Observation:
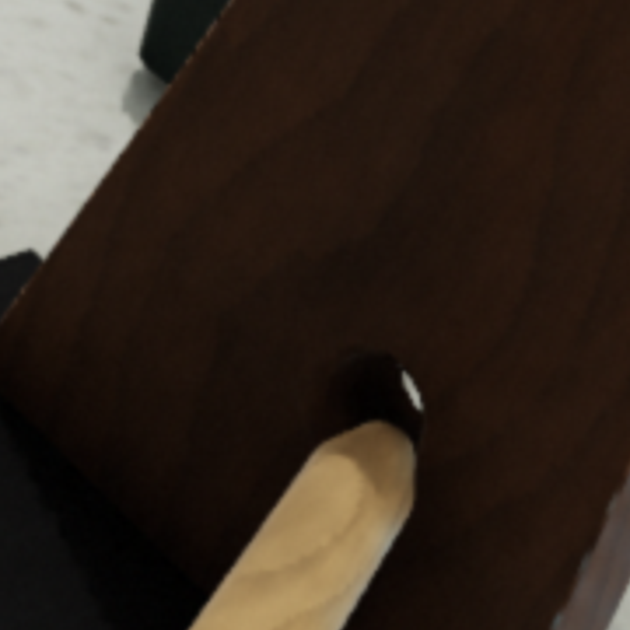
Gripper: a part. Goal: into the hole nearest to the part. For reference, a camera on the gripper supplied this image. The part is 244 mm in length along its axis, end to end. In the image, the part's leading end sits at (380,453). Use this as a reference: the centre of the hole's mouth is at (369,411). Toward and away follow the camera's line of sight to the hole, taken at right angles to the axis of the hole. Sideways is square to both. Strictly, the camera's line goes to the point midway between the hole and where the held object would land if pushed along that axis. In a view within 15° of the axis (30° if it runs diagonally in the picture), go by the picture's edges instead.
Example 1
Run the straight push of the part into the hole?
Not yet. Tilt the part's rear end 14° up in the image and 14° away from the camera, pivoting on its leading end. Shift the part 3 mm up in the image and 2 mm away from the camera. Then slide it straight in.
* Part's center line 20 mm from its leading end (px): (303,573)
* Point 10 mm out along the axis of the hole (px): (290,448)
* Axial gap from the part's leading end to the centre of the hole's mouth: 4 mm
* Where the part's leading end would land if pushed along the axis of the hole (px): (410,438)
